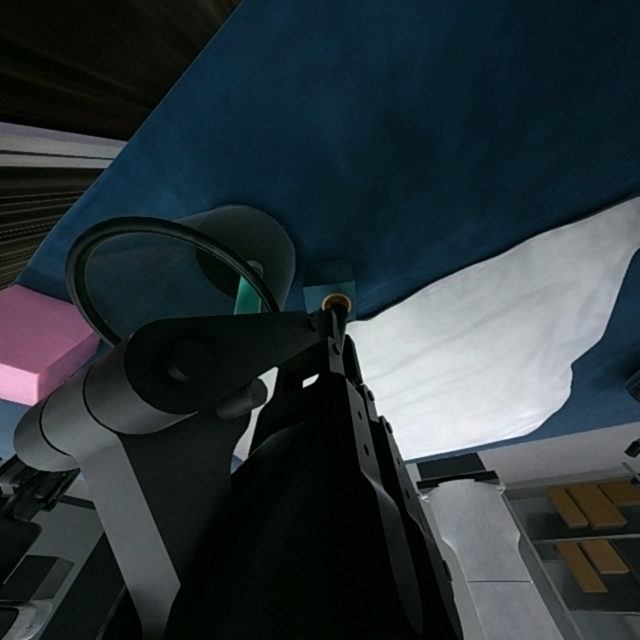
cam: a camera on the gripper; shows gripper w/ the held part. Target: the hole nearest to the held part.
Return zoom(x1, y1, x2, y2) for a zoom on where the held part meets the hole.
zoom(300, 250, 400, 350)
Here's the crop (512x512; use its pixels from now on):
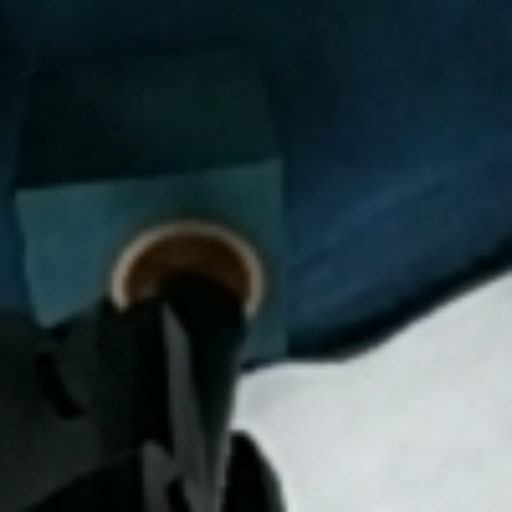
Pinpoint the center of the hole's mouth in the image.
[187, 288]
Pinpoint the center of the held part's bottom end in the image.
[191, 321]
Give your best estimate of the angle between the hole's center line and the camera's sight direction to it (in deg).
32.9
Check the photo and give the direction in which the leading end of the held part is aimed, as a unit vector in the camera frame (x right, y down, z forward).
[0.19, -0.58, 0.79]
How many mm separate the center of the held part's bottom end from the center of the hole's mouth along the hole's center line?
8 mm
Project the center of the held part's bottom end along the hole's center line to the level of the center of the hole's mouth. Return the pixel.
[188, 291]
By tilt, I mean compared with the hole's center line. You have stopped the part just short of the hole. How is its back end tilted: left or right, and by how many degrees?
Left, 10.0°
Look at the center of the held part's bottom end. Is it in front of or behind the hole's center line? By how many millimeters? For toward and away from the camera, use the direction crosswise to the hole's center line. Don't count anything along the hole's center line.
1 mm behind
